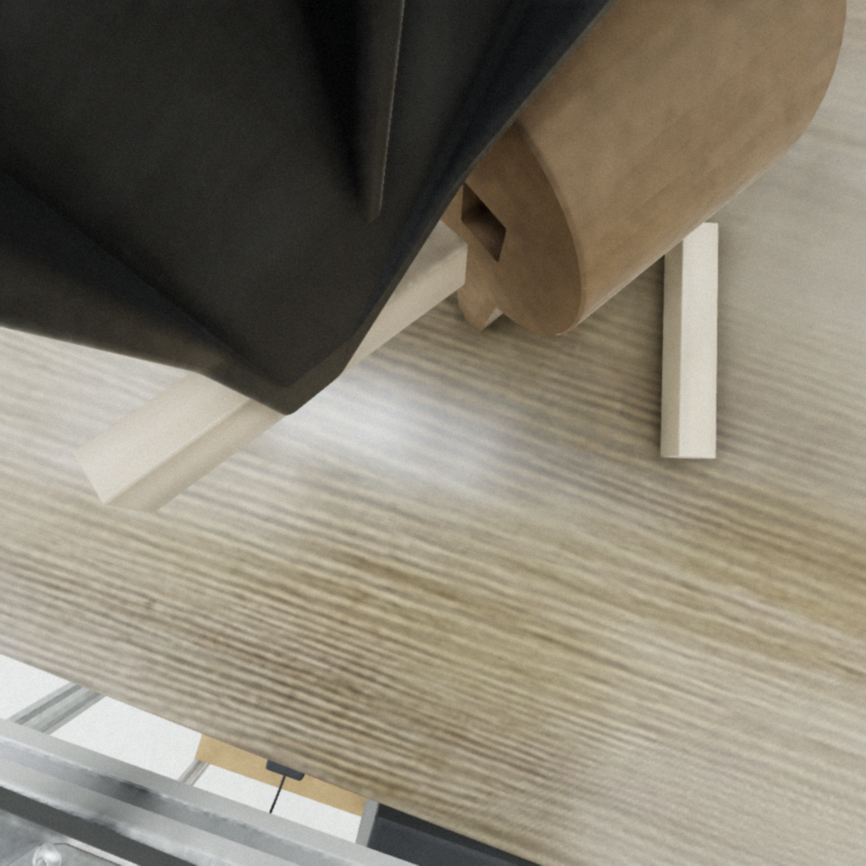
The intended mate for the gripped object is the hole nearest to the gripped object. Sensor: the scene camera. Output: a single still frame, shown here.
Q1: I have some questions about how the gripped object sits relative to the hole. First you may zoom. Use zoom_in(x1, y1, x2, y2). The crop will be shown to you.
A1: zoom_in(360, 130, 540, 310)
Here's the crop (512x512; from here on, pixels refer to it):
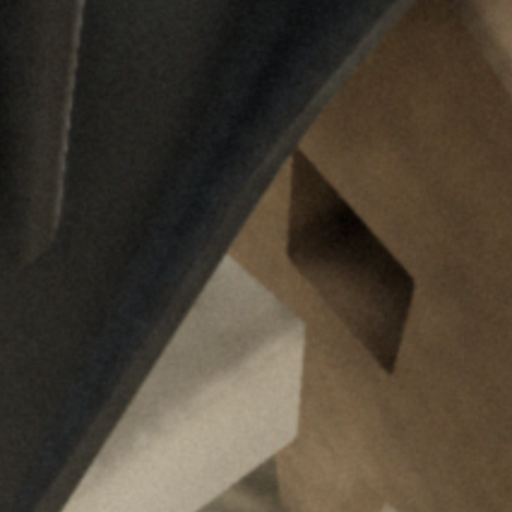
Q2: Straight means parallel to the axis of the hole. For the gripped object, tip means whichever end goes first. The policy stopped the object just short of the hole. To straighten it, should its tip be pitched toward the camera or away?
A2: Its tip should be pitched toward the camera.
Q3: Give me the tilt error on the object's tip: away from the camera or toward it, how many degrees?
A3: Away from the camera, 10°
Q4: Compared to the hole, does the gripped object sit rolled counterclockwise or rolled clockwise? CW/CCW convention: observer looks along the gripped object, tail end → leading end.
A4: Counterclockwise
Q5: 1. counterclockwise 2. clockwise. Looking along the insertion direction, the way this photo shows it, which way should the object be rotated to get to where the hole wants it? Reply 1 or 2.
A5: 2
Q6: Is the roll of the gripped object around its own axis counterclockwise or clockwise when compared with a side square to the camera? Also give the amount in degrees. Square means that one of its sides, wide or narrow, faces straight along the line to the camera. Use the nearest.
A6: 35° counterclockwise
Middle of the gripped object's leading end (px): [250, 337]
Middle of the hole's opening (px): [346, 268]
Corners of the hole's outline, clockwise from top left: [293, 141], [416, 281], [391, 378], [286, 257]
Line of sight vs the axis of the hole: 67°
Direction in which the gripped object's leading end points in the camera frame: [0.76, -0.62, 0.20]
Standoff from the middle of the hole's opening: 7.6 mm
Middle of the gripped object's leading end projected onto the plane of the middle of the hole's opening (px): [340, 265]
